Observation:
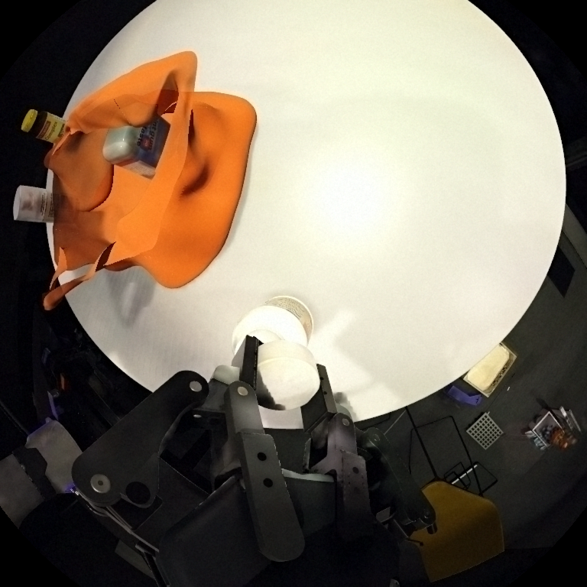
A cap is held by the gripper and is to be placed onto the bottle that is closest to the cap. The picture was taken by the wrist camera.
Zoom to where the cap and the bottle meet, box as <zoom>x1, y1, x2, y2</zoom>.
<zoom>210, 290, 370, 450</zoom>
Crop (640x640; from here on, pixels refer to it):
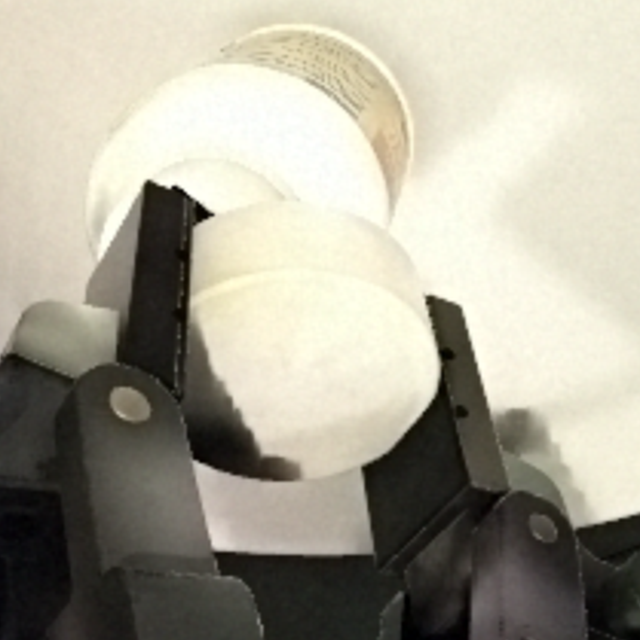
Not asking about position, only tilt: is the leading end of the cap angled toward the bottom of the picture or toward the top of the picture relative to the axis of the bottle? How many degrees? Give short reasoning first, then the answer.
Leading end at [284, 313]
10 mm back along its center line: [288, 361]
If it were straight, that would be at [269, 342]
The difference has a component of 19.5 px toward the bottom of the picture
At about 6.66 px/mm, that's 19.5 / 6.66 = 2.9 mm
Its rear end leans asin(2.9 / 10) = 17° that way, so its leading end points toward the top of the picture
So: 17° up
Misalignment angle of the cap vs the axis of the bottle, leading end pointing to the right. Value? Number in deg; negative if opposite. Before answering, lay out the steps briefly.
Leading end at [284, 313]
10 mm back along its center line: [288, 361]
If it were straight, that would be at [269, 342]
The difference has a component of 16.8 px to the right
At about 7.46 px/mm, that's 16.8 / 7.46 = 2.3 mm
Its rear end leans asin(2.3 / 10) = 13° that way, so its leading end points to the left
So: -13
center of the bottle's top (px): [191, 272]
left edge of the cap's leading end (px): [146, 322]
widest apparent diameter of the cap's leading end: 277 px
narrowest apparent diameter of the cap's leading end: 206 px
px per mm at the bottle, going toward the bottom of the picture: 5.9
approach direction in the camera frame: [0.15, -0.12, 0.98]
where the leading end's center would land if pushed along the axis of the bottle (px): [300, 280]
